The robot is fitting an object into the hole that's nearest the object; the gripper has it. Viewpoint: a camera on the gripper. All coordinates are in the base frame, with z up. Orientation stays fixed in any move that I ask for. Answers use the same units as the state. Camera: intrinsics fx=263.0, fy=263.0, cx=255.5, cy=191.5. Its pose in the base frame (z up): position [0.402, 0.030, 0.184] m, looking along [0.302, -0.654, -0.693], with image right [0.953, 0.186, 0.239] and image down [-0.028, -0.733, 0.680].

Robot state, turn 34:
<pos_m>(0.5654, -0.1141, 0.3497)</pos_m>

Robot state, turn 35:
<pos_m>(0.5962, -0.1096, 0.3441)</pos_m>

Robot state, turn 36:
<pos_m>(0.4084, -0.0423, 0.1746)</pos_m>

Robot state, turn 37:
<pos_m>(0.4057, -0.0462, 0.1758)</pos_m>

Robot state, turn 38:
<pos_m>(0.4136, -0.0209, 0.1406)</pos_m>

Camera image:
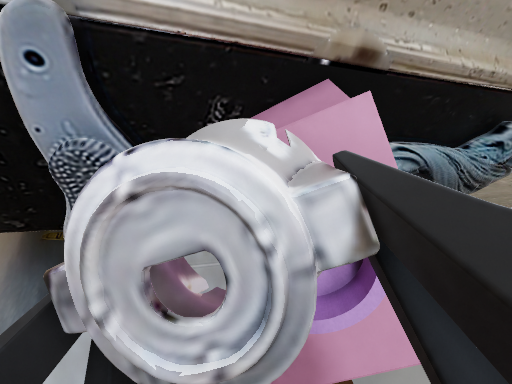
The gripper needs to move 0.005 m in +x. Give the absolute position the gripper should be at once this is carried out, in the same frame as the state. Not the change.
(0.4186, -0.0209, 0.1406)
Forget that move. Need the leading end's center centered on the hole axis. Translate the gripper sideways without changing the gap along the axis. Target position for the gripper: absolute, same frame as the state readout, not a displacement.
(0.4356, -0.0386, 0.1676)
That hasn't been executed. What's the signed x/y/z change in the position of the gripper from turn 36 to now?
(0.0052, 0.0214, -0.0340)
